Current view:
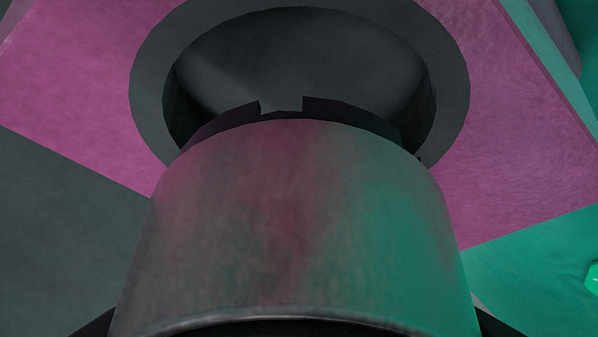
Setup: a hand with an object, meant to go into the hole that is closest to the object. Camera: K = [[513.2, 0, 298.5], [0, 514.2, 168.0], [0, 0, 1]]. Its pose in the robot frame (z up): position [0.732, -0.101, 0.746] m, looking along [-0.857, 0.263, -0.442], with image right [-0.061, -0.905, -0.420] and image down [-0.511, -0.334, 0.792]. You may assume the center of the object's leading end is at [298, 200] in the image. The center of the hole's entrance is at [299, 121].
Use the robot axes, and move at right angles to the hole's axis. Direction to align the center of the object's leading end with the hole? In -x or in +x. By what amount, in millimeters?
0 mm

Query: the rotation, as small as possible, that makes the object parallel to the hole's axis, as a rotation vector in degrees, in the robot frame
[0, -9, -4]
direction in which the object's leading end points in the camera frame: [0.02, -0.68, 0.73]
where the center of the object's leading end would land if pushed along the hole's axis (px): [298, 122]

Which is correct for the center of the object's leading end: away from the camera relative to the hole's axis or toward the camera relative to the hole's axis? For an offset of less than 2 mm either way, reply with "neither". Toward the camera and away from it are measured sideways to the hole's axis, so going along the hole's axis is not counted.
neither
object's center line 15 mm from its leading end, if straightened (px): [298, 288]

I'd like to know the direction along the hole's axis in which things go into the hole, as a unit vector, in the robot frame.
[-0.11, 0.42, -0.90]
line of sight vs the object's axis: 46°

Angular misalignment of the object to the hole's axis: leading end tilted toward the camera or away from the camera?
away

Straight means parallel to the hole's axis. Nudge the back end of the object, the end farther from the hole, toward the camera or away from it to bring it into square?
Away from it

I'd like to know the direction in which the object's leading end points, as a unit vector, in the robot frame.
[-0.28, 0.40, -0.87]
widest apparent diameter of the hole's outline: 275 px
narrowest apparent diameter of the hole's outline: 190 px

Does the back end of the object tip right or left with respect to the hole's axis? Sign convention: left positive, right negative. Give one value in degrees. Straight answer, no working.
1
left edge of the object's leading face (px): [172, 199]
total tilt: 10°
